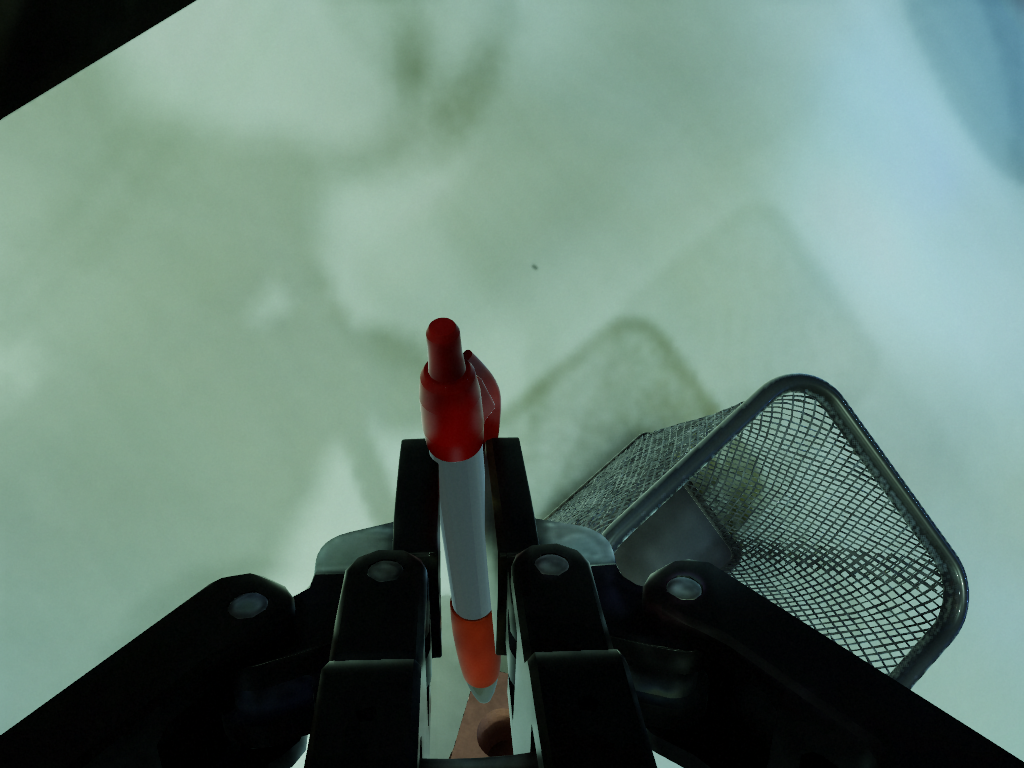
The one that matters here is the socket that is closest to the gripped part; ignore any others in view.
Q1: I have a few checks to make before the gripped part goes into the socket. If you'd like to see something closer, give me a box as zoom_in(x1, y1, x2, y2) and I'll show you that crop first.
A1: zoom_in(400, 568, 600, 768)
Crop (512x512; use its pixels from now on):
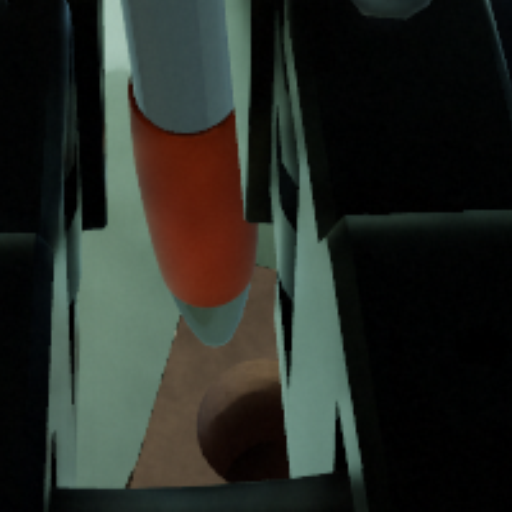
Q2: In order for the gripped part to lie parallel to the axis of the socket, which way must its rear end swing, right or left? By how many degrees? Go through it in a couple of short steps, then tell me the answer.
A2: Leading end at (215,328)
50 mm back along its center line: (191,111)
If it were straight, that would be at (168,127)
The difference has a component of 26.2 px right
At about 10.82 px/mm, that's 26.2 / 10.82 = 2.4 mm
Its rear end leans asin(2.4 / 50) = 3° that way, so its leading end points left
Final answer: left, 3 degrees
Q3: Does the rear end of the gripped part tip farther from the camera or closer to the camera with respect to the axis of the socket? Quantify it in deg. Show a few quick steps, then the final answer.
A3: Leading end at (215,328)
50 mm back along its center line: (191,111)
If it were straight, that would be at (168,127)
The difference has a component of 10.3 px farther from the camera
At about 9.94 px/mm, that's 10.3 / 9.94 = 1.0 mm
Its rear end leans asin(1.0 / 50) = 1° that way, so its leading end points closer to the camera
Final answer: farther, 1 degree
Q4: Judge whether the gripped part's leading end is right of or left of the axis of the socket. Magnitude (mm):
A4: left, 2.5 mm
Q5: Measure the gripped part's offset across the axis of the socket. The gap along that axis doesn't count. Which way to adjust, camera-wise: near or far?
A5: Near.
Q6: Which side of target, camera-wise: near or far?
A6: Far.
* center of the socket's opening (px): (259,423)
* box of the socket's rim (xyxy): [196, 359, 322, 489]
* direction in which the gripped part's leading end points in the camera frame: [0.02, 0.68, 0.74]
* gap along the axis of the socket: 24.5 mm
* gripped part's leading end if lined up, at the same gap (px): (243,346)
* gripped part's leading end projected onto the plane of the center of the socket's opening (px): (233,406)
